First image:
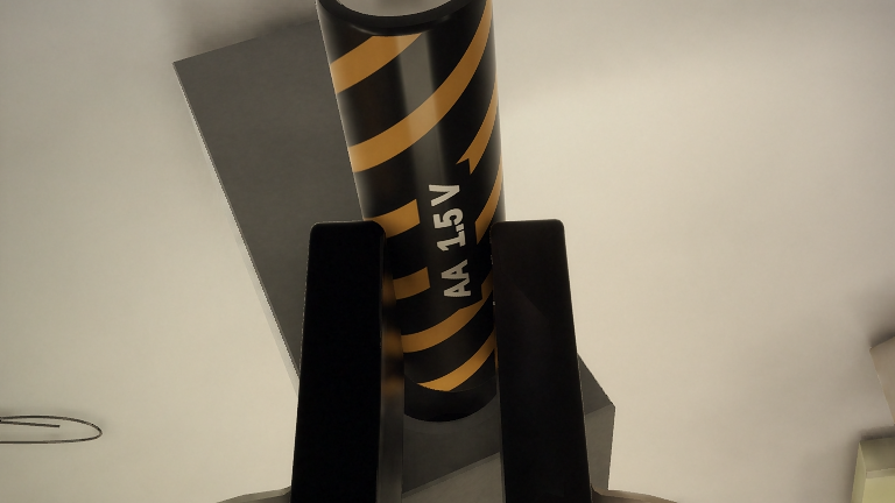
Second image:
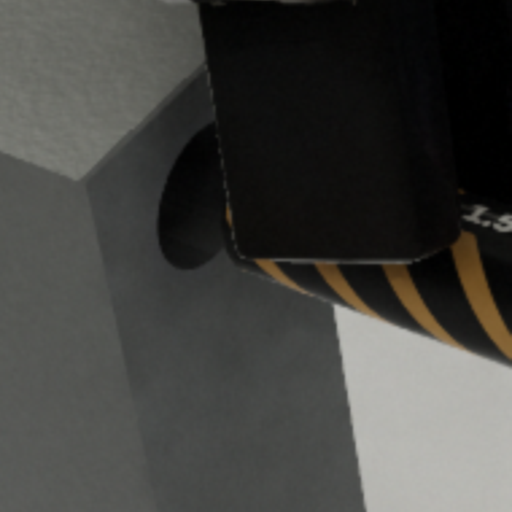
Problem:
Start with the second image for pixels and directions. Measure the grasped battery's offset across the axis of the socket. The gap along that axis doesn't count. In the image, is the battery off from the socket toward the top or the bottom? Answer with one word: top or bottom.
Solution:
top
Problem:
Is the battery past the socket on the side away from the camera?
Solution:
No
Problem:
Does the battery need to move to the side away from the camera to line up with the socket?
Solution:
Yes
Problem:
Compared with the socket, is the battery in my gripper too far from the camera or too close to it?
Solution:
It's too close to the camera.
